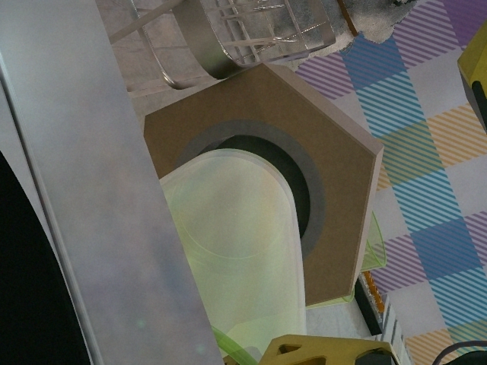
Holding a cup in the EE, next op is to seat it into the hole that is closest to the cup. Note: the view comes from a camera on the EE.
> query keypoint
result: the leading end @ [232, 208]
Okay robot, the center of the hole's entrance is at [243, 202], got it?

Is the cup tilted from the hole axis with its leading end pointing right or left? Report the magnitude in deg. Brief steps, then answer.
Leading end at [232, 208]
50 mm back along its center line: [207, 260]
If it were straight, that would be at [186, 237]
The difference has a component of 19.5 px right
At about 2.47 px/mm, that's 19.5 / 2.47 = 7.9 mm
Its tail end leans asin(7.9 / 50) = 9° that way, so its leading end points left
So: 9° left

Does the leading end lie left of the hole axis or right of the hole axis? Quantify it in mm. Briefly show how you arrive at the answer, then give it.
Leading end at [232, 208], hole at [243, 202]
Gap along the axis ≈ 16.5 mm
Pushed straight in, it lands at [243, 201]
Its miss has a component of 0.1 px right
Scale that way ≈ 1.94 px/mm
Offset = 0.1 / 1.94 = 0.1 mm
So: 0.1 mm right

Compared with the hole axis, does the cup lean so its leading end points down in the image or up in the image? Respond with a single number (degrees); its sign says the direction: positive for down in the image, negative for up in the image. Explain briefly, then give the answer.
Leading end at [232, 208]
50 mm back along its center line: [207, 260]
If it were straight, that would be at [186, 237]
The difference has a component of 22.5 px down in the image
At about 2.58 px/mm, that's 22.5 / 2.58 = 8.7 mm
Its tail end leans asin(8.7 / 50) = 10° that way, so its leading end points up in the image
So: -10

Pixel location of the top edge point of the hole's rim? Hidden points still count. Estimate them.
[243, 134]

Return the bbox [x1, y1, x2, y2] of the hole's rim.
[182, 135, 310, 267]

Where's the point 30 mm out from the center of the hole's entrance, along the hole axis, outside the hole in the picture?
[221, 216]

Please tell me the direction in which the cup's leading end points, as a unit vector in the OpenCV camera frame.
[0.17, -0.34, 0.92]
